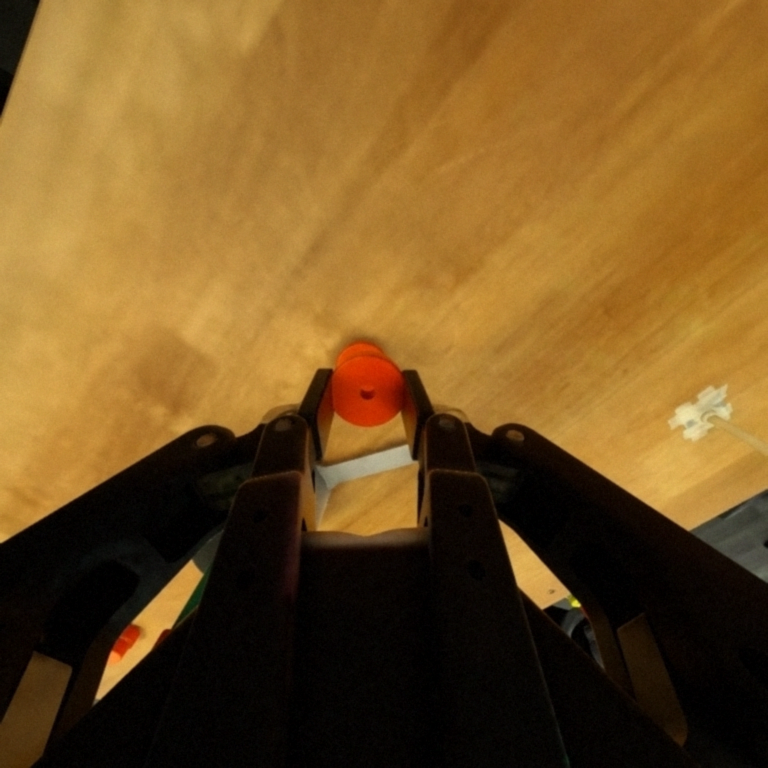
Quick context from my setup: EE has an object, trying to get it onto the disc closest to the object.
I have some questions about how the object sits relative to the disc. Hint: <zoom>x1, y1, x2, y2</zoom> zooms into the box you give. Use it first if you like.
<zoom>280, 290, 440, 450</zoom>
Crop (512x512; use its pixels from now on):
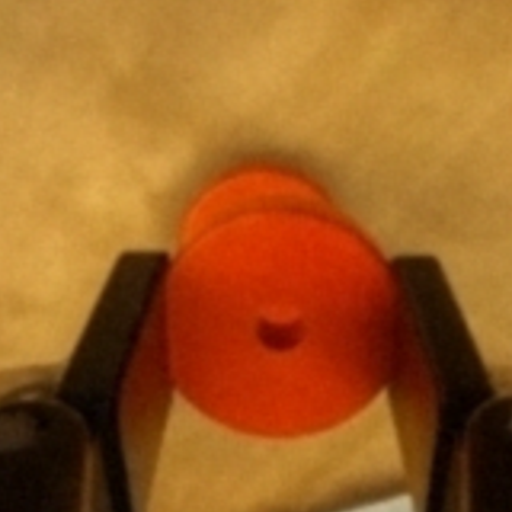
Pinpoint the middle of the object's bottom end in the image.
(281, 306)
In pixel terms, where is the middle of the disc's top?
(264, 256)
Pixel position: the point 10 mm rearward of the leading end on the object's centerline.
(281, 331)
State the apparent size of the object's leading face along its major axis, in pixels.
232 px
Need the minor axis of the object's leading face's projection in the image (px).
215 px
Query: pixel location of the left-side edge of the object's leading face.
(164, 296)
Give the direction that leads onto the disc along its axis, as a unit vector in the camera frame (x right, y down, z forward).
[-0.05, -0.36, 0.93]
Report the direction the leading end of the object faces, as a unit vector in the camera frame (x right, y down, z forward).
[-0.06, -0.36, 0.93]
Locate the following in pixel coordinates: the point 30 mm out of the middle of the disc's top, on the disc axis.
(258, 308)
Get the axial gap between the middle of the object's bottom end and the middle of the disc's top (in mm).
42.1 mm
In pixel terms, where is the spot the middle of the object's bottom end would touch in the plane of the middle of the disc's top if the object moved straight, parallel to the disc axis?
(284, 232)
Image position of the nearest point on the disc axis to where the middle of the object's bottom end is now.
(254, 337)
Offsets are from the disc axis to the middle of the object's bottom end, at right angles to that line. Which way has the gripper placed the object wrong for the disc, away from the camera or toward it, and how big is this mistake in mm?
Toward the camera, 5.7 mm.
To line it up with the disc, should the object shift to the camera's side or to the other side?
the other side
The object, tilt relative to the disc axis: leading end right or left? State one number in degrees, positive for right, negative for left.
-0.5
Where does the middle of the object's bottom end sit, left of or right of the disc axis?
right
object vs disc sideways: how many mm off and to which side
3.8 mm, right
